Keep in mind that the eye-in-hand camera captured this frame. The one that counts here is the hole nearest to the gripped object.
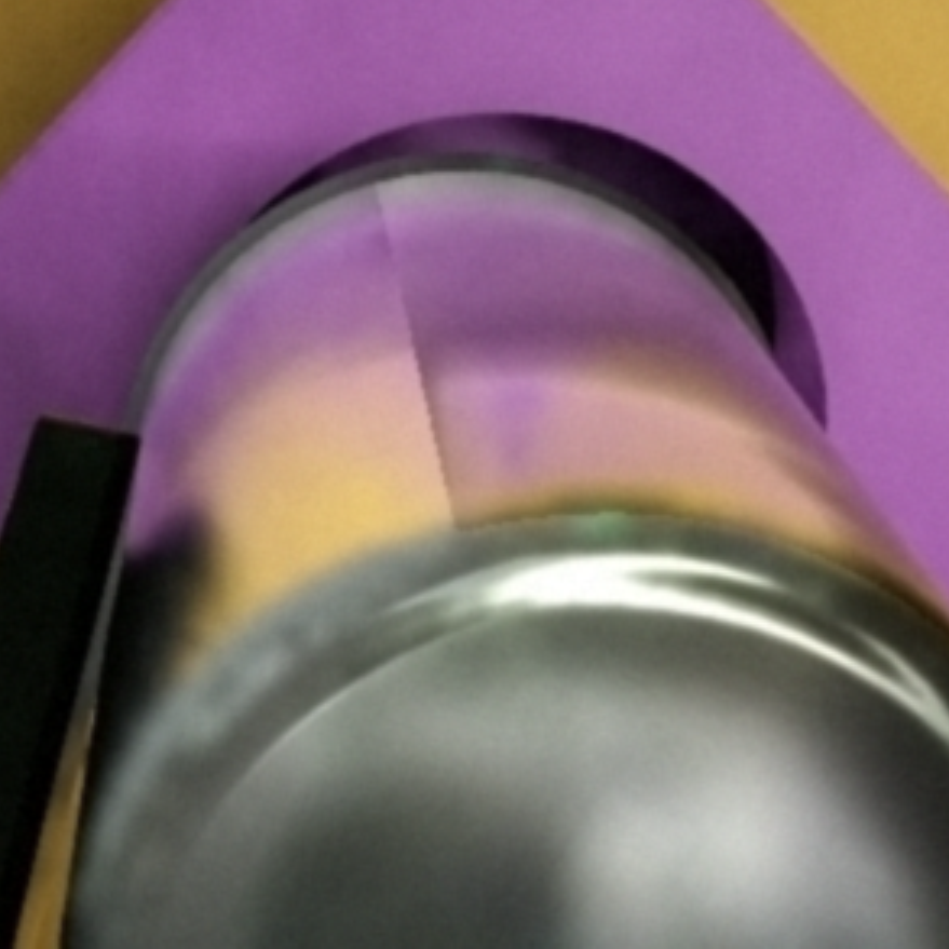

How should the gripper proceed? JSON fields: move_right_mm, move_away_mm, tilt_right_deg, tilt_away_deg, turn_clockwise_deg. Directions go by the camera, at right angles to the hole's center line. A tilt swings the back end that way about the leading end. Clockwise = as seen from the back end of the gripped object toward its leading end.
{"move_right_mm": 3.7, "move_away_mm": -2.1, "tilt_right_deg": -5, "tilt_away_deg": 6, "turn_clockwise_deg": 0}
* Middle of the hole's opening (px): [497, 436]
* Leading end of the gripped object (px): [459, 489]
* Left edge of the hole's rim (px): [172, 431]
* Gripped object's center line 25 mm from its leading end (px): [480, 573]
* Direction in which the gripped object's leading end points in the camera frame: [-0.05, -0.22, 0.97]
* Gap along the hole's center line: 9.4 mm
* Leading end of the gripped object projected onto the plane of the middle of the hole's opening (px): [461, 454]
